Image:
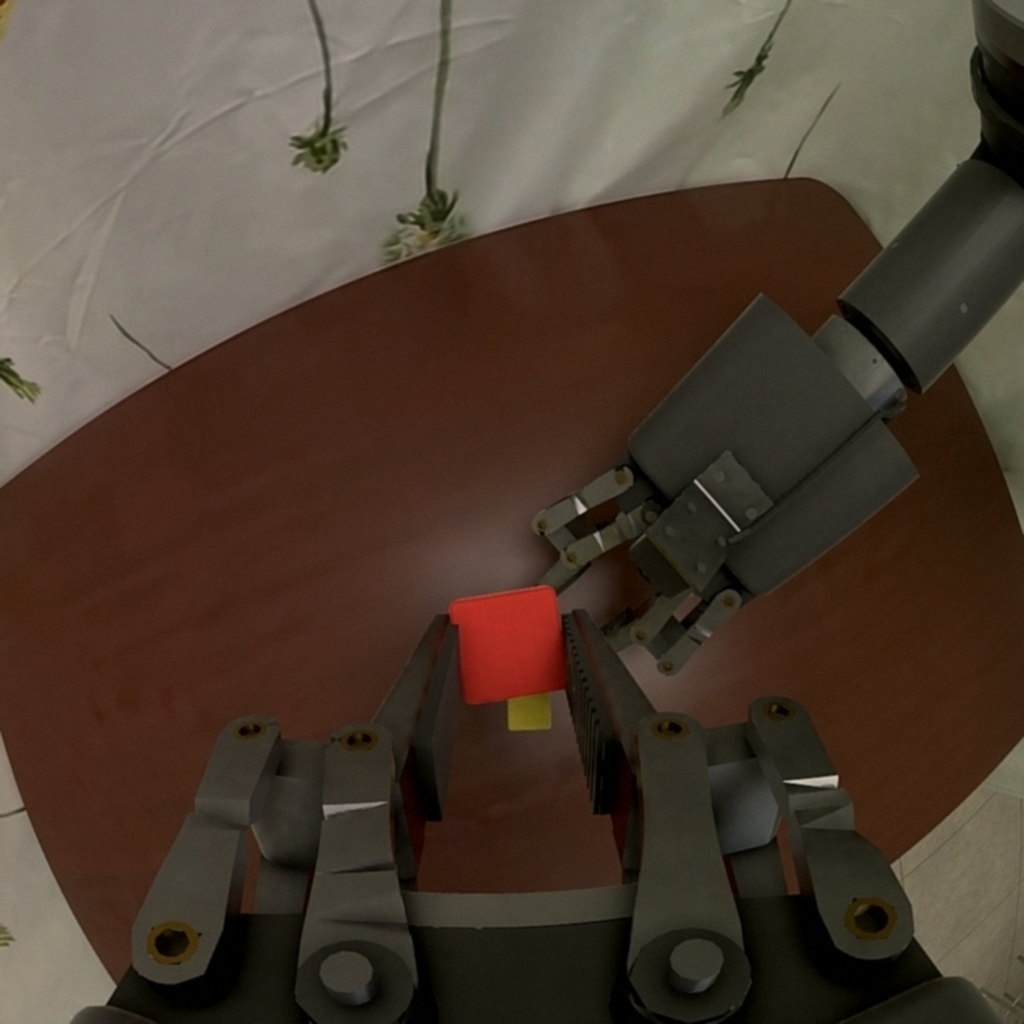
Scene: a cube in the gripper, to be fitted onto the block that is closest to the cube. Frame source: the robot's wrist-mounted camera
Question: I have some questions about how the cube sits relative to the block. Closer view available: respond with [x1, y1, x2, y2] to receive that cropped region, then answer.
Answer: [340, 540, 610, 810]
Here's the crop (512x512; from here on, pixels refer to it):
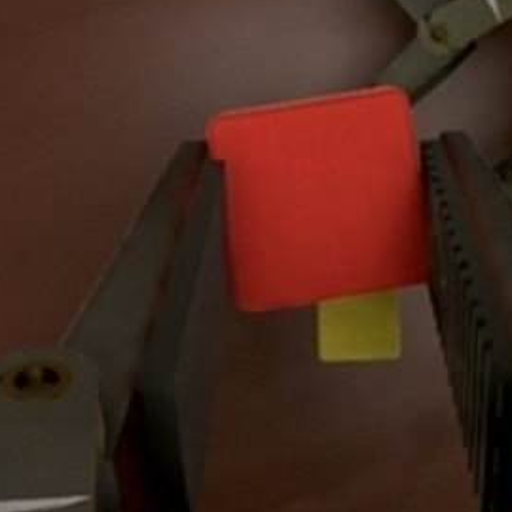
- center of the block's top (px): (357, 279)
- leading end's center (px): (321, 190)
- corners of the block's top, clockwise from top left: (313, 196), (395, 193), (401, 359), (318, 362)
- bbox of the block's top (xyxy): [313, 193, 401, 362]
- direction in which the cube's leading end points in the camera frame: [0.00, 0.13, 0.99]
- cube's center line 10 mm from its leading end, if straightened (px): (320, 194)
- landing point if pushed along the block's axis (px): (321, 189)
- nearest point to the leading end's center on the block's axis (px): (357, 281)
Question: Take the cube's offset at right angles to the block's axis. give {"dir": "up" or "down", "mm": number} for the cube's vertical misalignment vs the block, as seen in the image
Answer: {"dir": "up", "mm": 14.9}
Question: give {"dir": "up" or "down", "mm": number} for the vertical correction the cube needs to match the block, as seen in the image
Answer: {"dir": "down", "mm": 14.9}
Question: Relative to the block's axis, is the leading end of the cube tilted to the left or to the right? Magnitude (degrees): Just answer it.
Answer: 1 degree left
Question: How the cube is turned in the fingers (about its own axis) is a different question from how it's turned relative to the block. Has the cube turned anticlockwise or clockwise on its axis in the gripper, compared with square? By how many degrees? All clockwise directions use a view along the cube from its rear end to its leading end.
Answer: 7 degrees anticlockwise
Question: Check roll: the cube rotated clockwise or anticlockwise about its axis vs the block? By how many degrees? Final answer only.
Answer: 7 degrees anticlockwise
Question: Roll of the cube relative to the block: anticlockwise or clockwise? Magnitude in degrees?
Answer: 7 degrees anticlockwise
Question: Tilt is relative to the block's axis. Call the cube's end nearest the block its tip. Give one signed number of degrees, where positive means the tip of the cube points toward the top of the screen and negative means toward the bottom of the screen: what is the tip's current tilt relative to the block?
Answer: 3
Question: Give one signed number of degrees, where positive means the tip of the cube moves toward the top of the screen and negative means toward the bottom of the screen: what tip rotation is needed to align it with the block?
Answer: -3
